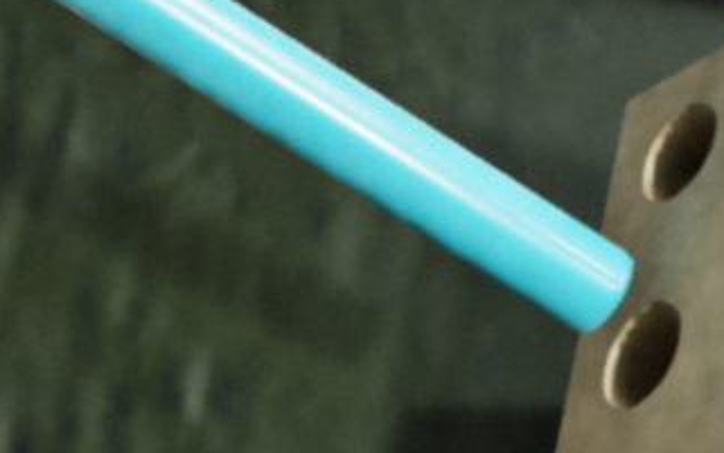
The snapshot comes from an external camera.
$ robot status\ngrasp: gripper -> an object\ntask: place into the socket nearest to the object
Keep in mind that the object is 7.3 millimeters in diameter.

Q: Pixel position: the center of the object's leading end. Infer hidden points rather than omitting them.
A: (611, 298)
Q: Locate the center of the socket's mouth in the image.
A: (641, 354)
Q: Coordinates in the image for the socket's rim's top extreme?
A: (669, 301)
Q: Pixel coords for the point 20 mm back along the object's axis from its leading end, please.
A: (391, 158)
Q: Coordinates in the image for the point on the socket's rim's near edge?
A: (669, 369)
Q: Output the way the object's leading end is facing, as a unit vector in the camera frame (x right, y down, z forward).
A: [0.84, 0.54, 0.01]
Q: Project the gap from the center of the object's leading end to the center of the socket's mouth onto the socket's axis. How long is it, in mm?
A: 3 mm
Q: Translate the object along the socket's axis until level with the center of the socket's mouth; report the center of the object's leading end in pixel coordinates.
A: (641, 314)
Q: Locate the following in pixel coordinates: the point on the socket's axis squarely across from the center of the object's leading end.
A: (610, 338)
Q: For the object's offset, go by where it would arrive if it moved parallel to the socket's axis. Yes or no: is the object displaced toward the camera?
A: No
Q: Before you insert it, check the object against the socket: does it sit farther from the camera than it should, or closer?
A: Farther
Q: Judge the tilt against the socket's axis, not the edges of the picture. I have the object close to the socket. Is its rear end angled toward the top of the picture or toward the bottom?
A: Top
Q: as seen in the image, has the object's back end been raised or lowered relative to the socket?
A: it's been raised.
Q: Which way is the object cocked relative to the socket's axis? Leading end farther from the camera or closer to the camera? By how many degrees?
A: 12 deg closer
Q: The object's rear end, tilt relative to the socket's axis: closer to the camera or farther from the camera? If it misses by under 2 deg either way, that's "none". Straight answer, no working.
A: farther
